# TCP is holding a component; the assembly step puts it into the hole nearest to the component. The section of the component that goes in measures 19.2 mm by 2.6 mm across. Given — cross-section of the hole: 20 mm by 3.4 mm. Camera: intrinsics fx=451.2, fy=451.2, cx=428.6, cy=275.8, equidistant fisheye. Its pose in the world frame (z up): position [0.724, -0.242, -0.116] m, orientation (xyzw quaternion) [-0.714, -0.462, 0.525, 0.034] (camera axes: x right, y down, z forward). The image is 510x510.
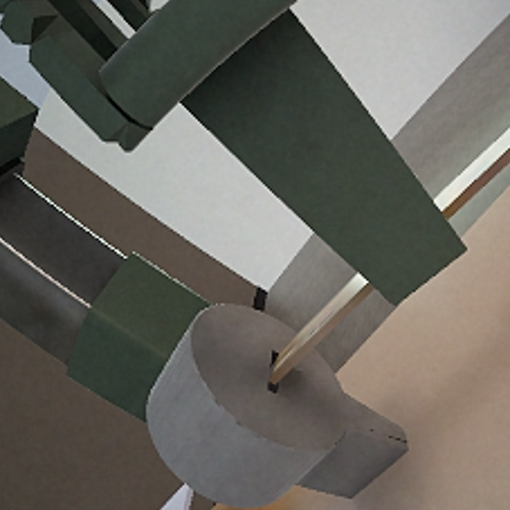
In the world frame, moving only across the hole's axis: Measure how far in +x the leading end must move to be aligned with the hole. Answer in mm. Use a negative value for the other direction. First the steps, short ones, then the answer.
Move right ≈ 0.1 mm, along [0.33, 0.09, -0.94]
Move away from the camera ≈ -0.3 mm, along [-0.91, -0.25, -0.34]
x: 0.1 × 0.33 + -0.3 × -0.91 = 0.3 mm
Final answer: +0.3

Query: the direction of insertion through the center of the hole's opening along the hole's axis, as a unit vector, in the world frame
[0.27, -0.96, 0.00]

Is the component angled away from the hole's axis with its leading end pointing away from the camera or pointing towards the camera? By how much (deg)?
4 deg towards

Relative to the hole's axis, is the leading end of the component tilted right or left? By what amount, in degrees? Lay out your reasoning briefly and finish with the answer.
Leading end at (275, 369)
50 mm back along its center line: (387, 259)
If it were straight, that would be at (375, 251)
The difference has a component of 14.4 px right
At about 3.6 px/mm, that's 14.4 / 3.6 = 4.0 mm
Its rear end leans asin(4.0 / 50) = 5° that way, so its leading end points left
Final answer: 5 deg left

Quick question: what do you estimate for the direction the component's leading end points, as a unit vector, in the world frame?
[0.30, -0.95, 0.10]

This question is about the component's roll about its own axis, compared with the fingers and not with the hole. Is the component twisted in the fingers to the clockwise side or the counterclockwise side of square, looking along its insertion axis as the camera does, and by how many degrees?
the clockwise side, 26 degrees

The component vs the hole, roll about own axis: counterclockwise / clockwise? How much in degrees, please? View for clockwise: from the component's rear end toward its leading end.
11 deg clockwise

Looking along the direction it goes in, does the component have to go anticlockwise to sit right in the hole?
Yes
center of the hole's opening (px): (274, 371)
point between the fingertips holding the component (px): (400, 235)
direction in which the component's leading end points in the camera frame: [-0.72, 0.68, 0.14]
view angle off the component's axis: 60 deg
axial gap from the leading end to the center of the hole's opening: 0.7 mm
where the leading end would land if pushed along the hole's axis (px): (274, 370)
